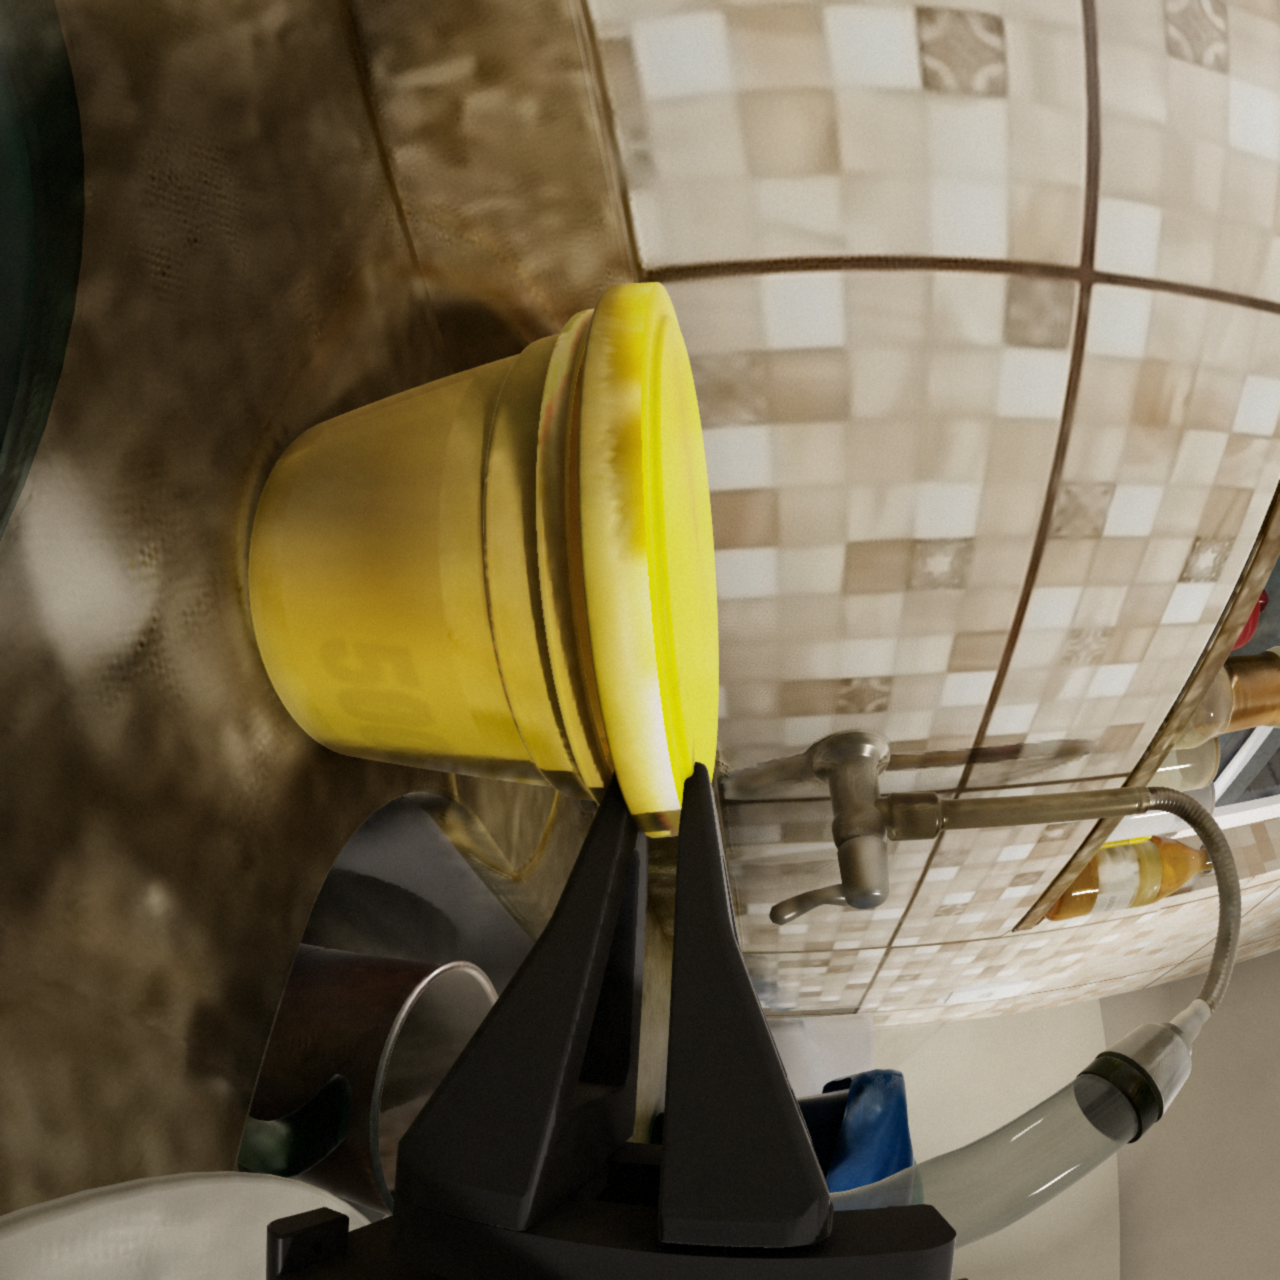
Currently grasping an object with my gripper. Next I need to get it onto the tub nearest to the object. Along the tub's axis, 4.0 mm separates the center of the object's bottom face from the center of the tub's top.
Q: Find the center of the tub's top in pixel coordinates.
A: (638, 562)

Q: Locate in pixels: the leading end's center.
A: (652, 559)

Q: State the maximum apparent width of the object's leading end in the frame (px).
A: 552 px

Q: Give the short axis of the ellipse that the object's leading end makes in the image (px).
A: 103 px

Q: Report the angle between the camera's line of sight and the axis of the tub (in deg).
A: 79 degrees

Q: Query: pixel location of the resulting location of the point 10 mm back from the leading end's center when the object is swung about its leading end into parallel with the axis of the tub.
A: (698, 556)

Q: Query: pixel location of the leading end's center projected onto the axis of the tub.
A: (656, 561)

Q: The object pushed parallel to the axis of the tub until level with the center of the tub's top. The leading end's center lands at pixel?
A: (634, 561)

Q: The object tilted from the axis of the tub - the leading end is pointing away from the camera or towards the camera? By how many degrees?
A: 0 degrees

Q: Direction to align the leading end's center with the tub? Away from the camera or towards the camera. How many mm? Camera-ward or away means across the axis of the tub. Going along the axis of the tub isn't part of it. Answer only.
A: away, 5 mm

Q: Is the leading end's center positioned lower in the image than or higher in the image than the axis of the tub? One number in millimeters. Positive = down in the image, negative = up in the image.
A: 0

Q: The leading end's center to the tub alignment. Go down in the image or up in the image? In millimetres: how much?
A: 0 mm
